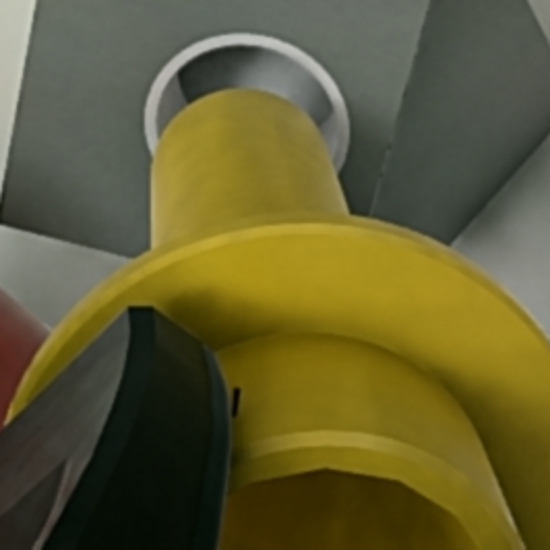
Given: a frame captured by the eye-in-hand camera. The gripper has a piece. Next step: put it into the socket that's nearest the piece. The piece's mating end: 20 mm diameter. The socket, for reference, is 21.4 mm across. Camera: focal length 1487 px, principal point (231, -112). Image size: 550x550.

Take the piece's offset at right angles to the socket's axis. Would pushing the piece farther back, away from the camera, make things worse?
Yes
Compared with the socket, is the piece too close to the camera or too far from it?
Too far
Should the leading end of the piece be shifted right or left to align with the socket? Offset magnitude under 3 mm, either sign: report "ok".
ok
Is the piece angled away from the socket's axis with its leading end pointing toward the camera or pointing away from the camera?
Away
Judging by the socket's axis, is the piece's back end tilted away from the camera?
No
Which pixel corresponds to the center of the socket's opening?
(246, 128)
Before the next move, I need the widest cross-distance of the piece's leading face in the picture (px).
179 px
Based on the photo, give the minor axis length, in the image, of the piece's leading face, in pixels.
169 px
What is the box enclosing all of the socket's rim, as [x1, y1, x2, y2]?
[156, 44, 337, 209]
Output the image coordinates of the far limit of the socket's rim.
(227, 206)
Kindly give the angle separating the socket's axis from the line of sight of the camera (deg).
28°
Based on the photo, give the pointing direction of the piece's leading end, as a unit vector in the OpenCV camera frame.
[-0.05, -0.17, 0.98]
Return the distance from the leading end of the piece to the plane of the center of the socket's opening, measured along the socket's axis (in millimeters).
9 mm
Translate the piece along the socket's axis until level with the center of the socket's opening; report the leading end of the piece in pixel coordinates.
(249, 135)
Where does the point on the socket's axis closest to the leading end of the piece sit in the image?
(237, 164)
